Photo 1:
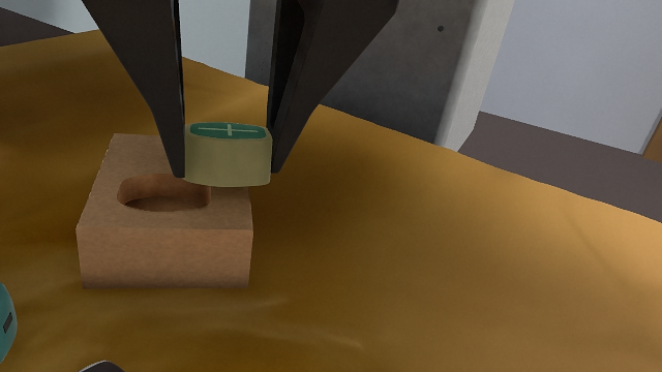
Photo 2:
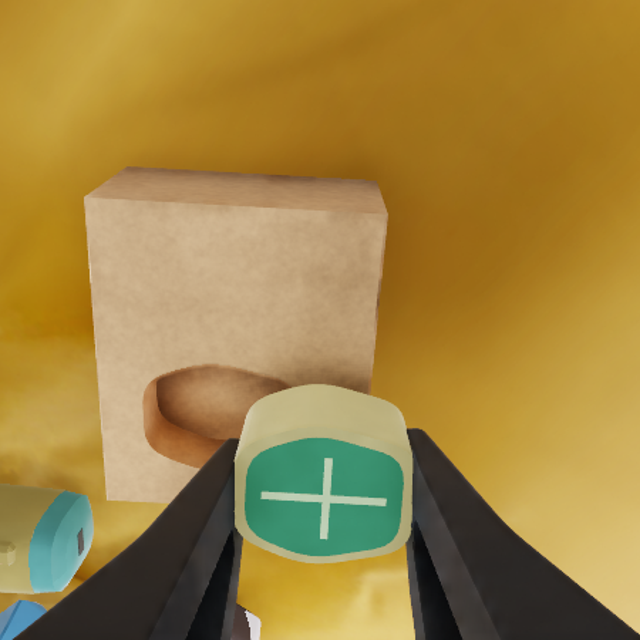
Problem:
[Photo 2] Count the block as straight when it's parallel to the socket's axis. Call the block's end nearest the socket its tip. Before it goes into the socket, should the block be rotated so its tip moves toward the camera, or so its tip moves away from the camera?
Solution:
It should be rotated so its tip moves toward the camera.

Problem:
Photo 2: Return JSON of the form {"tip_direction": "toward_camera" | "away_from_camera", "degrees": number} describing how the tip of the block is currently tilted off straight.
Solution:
{"tip_direction": "away_from_camera", "degrees": 10.2}

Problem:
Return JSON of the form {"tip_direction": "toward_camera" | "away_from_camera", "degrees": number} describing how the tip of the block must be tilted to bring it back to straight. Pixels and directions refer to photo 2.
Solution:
{"tip_direction": "toward_camera", "degrees": 10.2}

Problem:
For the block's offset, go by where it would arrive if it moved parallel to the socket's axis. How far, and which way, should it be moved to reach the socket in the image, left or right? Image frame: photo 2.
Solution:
20 mm left
